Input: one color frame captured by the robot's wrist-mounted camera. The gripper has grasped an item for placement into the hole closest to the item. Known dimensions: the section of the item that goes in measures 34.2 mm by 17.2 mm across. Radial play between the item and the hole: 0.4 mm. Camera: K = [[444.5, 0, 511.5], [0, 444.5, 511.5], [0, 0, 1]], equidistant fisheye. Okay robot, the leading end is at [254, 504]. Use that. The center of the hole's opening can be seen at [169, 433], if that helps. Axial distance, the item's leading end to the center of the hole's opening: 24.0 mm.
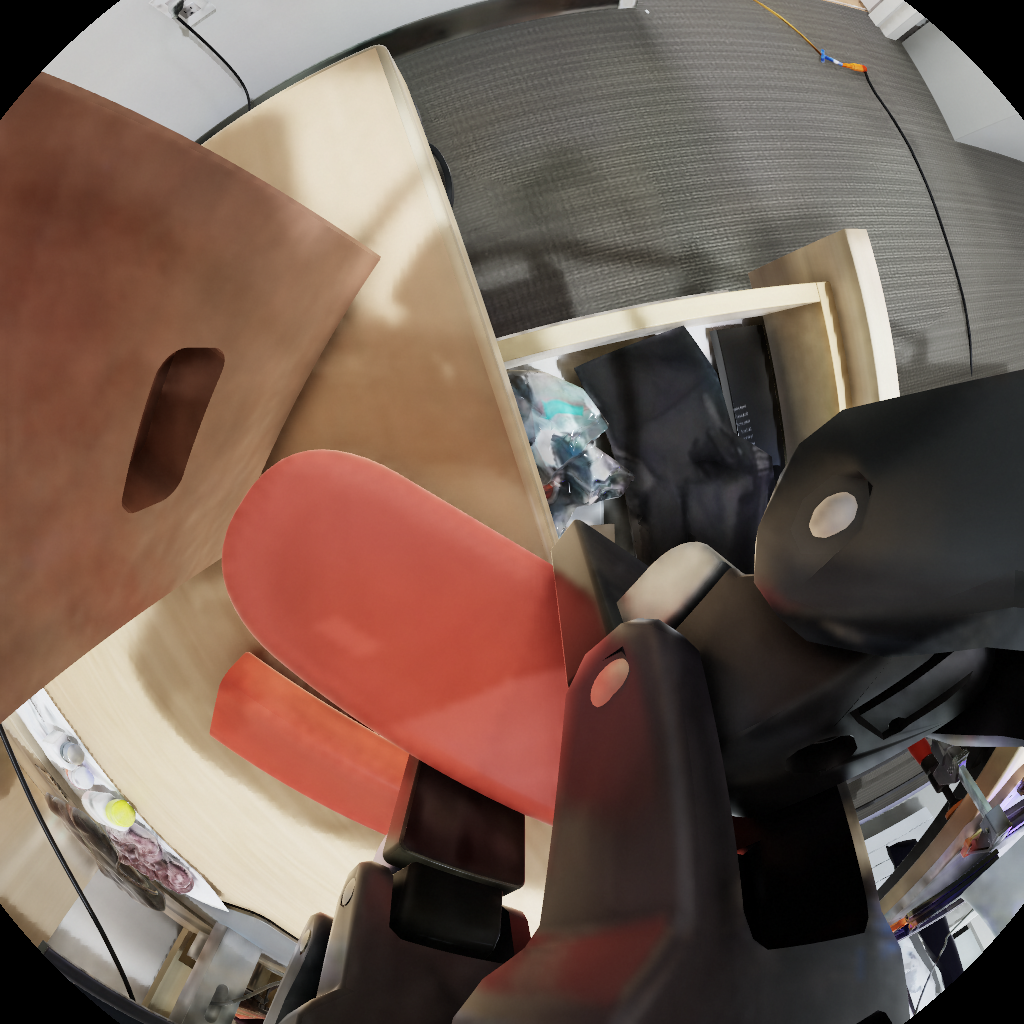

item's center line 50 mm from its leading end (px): [502, 671]
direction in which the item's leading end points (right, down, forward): [-0.82, -0.56, -0.13]
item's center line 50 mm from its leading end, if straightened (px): [500, 675]
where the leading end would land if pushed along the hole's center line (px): [167, 428]
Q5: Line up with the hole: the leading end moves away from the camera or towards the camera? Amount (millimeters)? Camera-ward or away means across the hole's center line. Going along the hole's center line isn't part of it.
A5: away, 1.6 mm
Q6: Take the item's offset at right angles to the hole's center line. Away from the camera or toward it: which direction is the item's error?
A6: Toward the camera.
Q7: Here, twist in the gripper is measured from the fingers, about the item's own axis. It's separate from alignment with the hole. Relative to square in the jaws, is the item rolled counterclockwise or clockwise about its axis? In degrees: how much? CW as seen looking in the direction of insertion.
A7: clockwise, 25 degrees
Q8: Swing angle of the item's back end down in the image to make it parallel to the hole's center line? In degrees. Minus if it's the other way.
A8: 1
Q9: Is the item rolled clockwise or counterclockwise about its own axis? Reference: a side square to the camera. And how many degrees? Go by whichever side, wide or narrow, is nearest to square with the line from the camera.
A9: counterclockwise, 8 degrees
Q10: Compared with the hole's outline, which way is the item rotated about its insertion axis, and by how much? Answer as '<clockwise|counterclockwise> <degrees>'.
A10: clockwise 26
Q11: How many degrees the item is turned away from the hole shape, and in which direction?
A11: 26° clockwise
